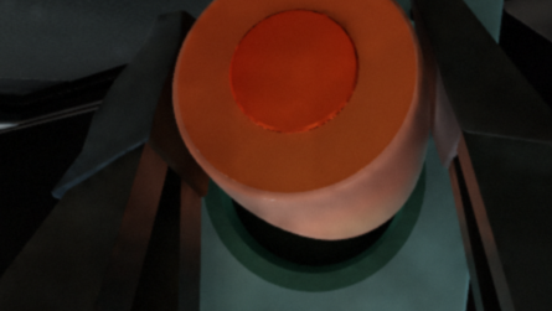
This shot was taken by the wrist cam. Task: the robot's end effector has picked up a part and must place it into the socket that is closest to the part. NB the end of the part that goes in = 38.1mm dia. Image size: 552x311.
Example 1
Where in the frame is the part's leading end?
[332, 143]

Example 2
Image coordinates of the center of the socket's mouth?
[313, 169]

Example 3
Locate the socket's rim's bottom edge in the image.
[313, 273]

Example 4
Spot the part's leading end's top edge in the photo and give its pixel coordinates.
[334, 58]

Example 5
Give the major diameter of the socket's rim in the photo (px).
199 px

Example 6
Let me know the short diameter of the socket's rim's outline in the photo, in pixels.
191 px

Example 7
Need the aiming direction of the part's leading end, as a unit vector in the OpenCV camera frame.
[0.17, 0.47, 0.87]

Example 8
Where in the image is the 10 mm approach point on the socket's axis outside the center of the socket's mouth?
[310, 168]

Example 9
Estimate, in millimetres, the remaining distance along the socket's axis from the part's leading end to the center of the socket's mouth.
Hard to tell from nearly end-on: about 1 to 16 mm. A look from the side would help.

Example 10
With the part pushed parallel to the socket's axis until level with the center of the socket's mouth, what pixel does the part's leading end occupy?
[333, 146]

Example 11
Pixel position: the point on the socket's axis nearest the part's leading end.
[309, 168]

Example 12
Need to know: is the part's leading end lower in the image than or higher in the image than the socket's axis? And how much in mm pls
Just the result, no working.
higher, 4.8 mm

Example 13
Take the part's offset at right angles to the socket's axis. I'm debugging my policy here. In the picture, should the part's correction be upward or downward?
Downward

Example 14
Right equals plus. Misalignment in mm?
4.5 mm

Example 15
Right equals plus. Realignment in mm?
-4.5 mm

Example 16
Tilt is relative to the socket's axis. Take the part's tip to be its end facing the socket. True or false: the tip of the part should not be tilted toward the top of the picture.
False

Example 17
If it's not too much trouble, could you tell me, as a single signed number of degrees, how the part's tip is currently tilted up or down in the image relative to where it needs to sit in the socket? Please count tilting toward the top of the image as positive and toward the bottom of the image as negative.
-12°
